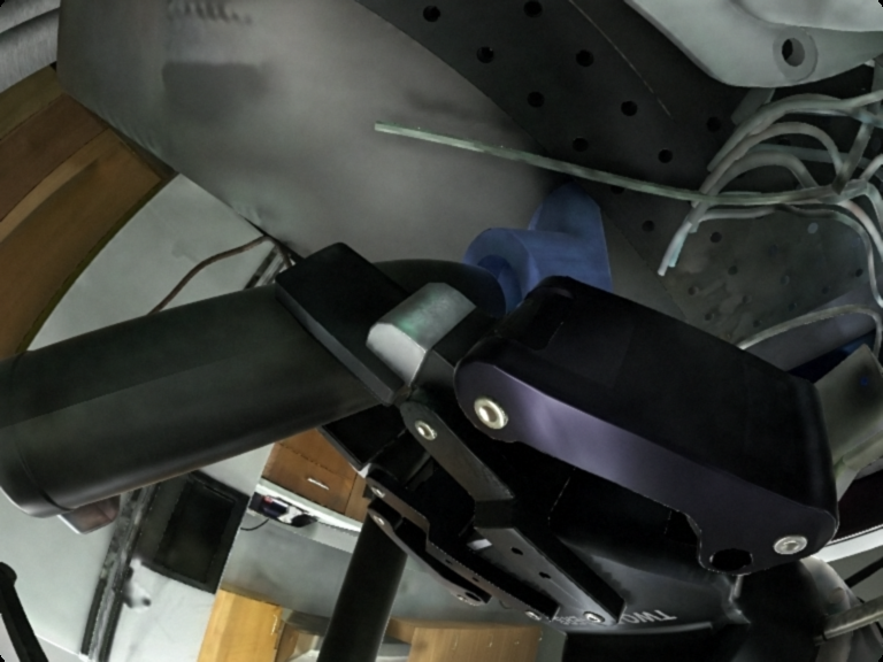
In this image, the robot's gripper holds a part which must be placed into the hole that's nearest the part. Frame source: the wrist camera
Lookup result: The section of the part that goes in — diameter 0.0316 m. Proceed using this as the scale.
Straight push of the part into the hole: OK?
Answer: No. Tilt the part's tail end 9° toward the top of the picture and 8° further from the camera, pivoting on its leading end. Then slide it straight in.
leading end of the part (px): (483, 301)
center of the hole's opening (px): (492, 301)
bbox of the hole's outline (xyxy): [468, 254, 522, 347]
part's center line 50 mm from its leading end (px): (347, 340)
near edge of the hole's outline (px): (522, 299)
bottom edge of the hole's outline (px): (495, 347)
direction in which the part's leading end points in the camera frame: [0.80, -0.25, 0.54]
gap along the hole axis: 3.8 mm
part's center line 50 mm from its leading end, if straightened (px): (336, 312)
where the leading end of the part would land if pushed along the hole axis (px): (492, 301)
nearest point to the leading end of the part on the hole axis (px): (483, 301)
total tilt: 12°
